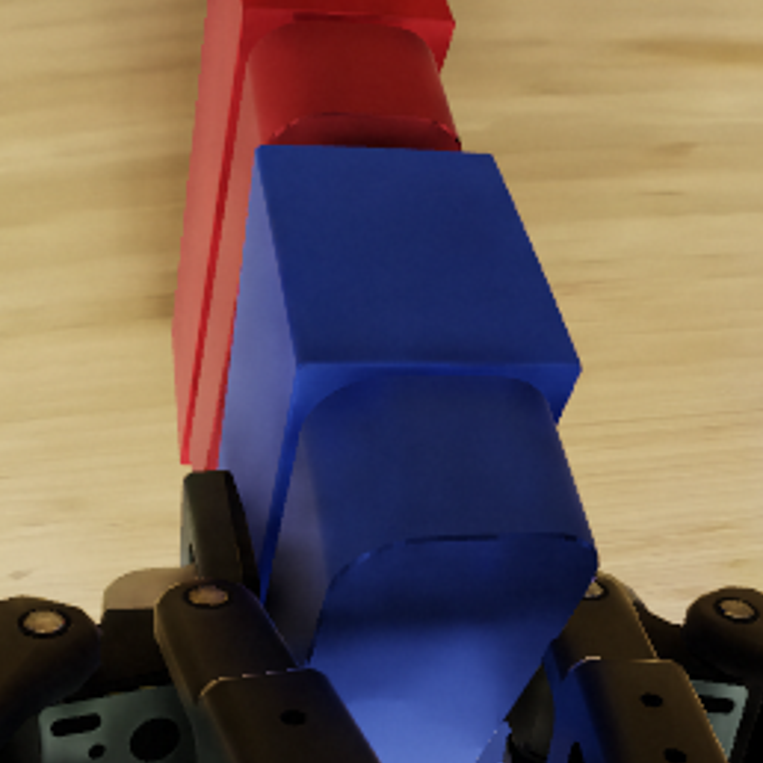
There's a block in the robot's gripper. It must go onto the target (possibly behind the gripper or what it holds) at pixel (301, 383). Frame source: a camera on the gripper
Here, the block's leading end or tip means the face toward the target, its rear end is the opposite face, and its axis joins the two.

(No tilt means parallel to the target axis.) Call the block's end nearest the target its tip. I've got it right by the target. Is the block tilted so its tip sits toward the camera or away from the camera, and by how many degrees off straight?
Tip away from the camera, 8.1°

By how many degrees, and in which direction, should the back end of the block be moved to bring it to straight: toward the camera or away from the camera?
8.1°, away from the camera

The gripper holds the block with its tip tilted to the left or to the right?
The tip is tilted to the left.

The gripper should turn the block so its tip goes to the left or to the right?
So the tip goes to the right.
